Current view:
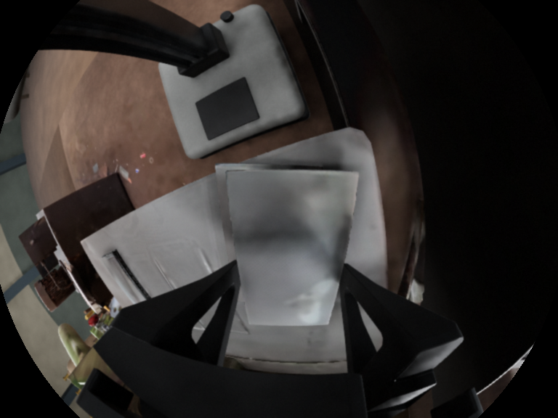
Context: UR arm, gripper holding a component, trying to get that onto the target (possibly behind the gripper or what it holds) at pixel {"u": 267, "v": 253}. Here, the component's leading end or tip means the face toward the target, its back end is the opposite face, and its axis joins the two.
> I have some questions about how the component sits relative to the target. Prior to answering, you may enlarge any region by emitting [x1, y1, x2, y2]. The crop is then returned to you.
[130, 78, 470, 418]
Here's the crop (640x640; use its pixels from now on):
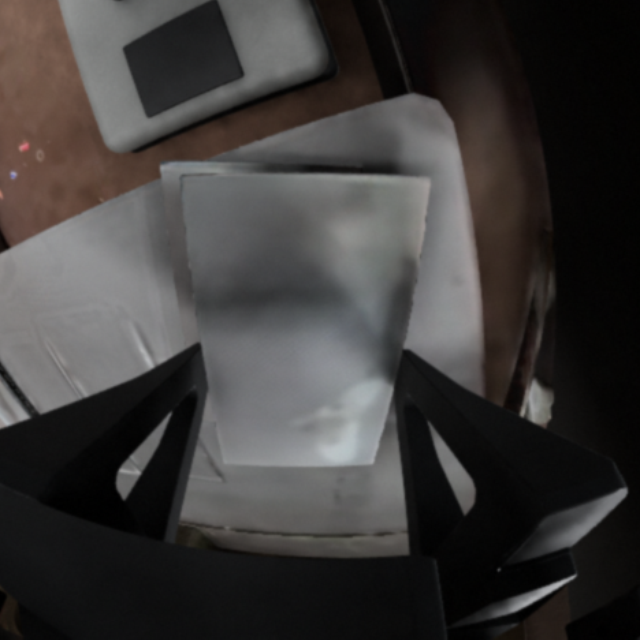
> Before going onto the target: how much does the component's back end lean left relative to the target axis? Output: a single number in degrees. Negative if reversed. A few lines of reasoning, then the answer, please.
Leading end at (302, 359)
10 mm back along its center line: (303, 381)
If it were straight, that would be at (296, 381)
The difference has a component of 6.0 px right
At about 3.49 px/mm, that's 6.0 / 3.49 = 1.7 mm
Its back end leans asin(1.7 / 10) = 10° that way, so its leading end points left
Answer: -10
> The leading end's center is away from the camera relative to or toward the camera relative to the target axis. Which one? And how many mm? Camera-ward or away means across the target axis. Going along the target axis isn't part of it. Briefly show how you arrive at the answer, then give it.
Leading end at (302, 359), target at (259, 329)
Gap along the axis ≈ 13.1 mm
Pushed straight on, it lands at (308, 334)
Its miss has a component of 11.9 px toward the camera
Scale that way ≈ 2.3 px/mm
Offset = 11.9 / 2.3 = 5.2 mm
Answer: 5.2 mm toward
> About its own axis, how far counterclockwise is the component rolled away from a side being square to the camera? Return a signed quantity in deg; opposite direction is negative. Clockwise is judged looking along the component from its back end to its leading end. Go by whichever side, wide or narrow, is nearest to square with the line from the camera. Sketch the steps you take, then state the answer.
Across its leading end, its midline runs from (205, 356) to (398, 357)
Square to the camera, that would run from (205, 359) to (399, 353)
So it's rolled about 2° clockwise
Answer: -2
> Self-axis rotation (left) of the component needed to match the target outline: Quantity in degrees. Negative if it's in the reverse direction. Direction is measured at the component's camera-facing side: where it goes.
0
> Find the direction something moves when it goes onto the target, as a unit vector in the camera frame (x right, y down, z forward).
[0.21, -0.40, 0.89]
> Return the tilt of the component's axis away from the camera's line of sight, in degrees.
41
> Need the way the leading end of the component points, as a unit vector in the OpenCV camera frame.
[0.03, -0.41, 0.91]
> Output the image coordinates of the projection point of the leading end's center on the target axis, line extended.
(248, 353)
